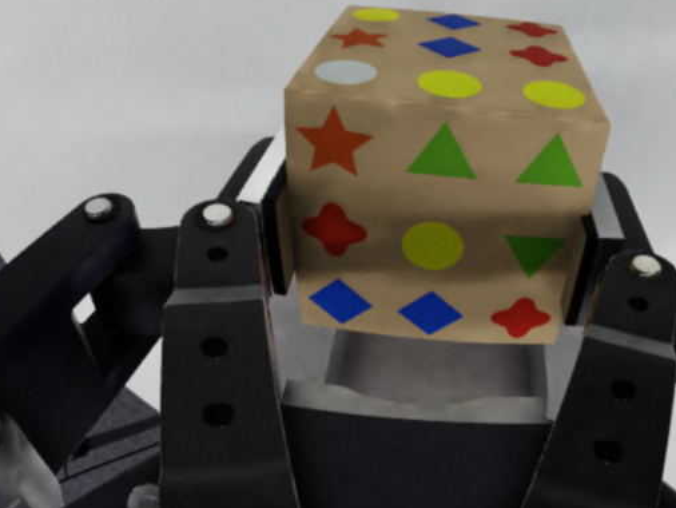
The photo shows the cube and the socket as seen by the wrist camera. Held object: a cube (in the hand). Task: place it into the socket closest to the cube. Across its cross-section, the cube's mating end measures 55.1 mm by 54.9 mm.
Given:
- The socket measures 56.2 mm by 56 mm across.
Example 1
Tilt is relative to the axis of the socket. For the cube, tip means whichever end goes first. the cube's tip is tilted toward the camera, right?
yes
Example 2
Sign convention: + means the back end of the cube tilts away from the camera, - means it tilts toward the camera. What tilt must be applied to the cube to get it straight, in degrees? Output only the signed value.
-5
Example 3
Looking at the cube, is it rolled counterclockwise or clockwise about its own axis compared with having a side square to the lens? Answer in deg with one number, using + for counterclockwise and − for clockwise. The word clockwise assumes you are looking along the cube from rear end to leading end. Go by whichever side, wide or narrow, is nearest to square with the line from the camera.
-1
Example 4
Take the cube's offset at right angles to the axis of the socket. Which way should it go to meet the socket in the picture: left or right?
Right
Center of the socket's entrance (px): (440, 324)
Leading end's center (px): (436, 260)
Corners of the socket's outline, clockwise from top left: (355, 244), (535, 259), (551, 416), (320, 398)
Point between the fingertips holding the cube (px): (443, 155)
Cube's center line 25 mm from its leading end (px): (440, 175)
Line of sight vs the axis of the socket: 38°
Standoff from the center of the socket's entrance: 25.7 mm
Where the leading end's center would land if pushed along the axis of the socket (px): (432, 324)
